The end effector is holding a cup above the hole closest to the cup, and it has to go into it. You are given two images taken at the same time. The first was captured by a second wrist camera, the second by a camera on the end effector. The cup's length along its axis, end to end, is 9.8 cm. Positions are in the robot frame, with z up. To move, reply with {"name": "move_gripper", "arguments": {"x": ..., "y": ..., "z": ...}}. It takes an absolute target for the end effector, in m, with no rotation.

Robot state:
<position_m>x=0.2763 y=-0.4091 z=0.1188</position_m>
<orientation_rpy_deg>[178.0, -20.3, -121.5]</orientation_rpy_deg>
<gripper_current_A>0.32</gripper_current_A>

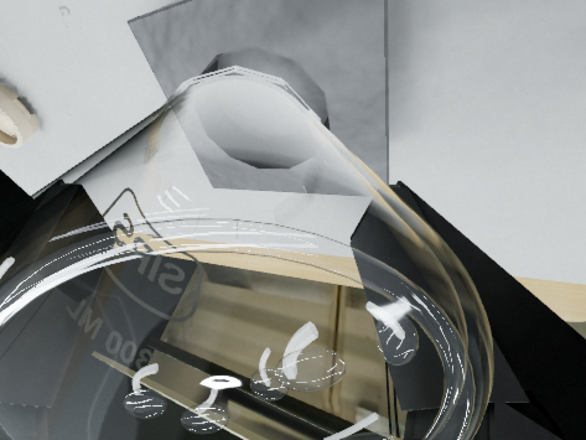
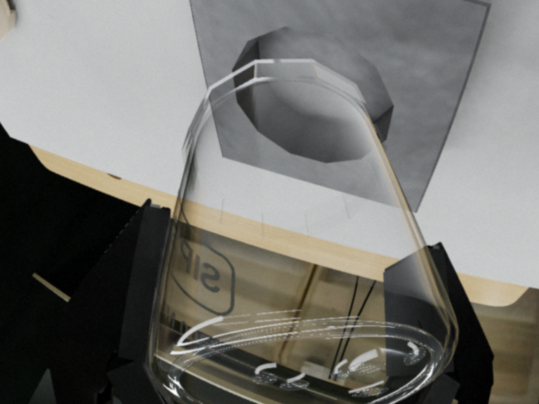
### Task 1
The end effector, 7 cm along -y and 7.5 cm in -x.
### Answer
{"name": "move_gripper", "arguments": {"x": 0.2013, "y": -0.4791, "z": 0.1188}}
